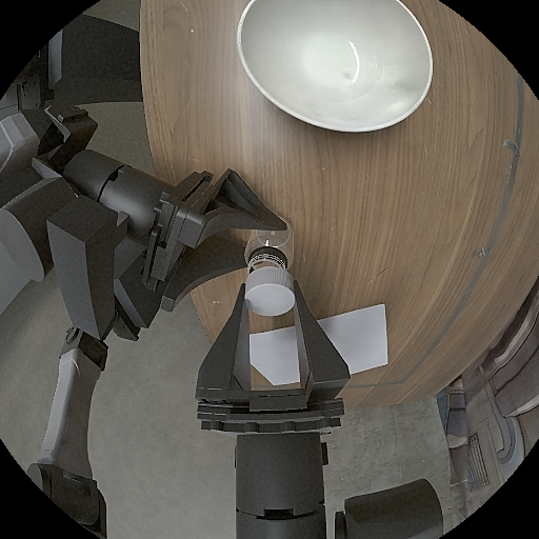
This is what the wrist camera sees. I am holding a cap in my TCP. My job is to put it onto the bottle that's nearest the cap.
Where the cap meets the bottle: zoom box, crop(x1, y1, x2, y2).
crop(210, 220, 320, 330)
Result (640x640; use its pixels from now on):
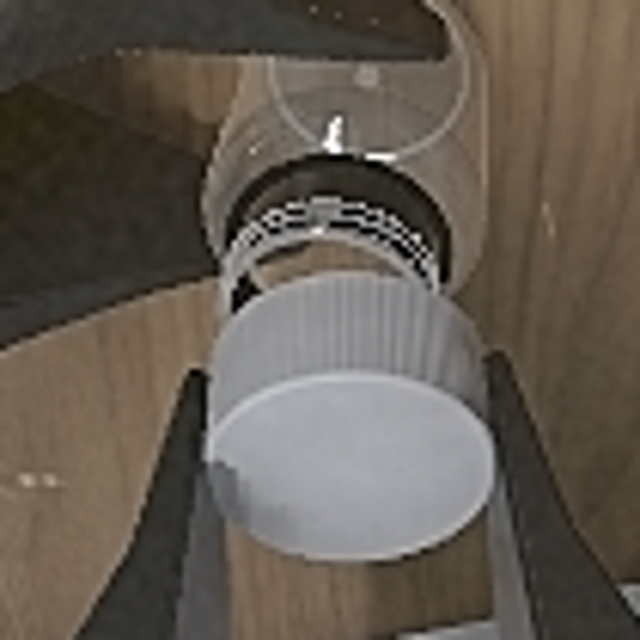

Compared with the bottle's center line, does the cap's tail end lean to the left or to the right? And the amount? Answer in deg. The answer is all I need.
7 degrees right

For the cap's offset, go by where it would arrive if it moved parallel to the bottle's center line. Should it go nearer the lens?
No

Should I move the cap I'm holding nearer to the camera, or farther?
I should move it farther.
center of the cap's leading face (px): (342, 369)
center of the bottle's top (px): (325, 322)
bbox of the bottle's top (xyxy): [215, 229, 437, 406]
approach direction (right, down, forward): [0.10, -0.60, 0.79]
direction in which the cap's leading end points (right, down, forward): [-0.01, -0.68, 0.74]
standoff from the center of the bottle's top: 17 mm
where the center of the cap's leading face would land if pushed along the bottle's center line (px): (355, 290)
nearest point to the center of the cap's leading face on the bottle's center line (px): (311, 402)
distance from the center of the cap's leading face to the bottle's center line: 8 mm
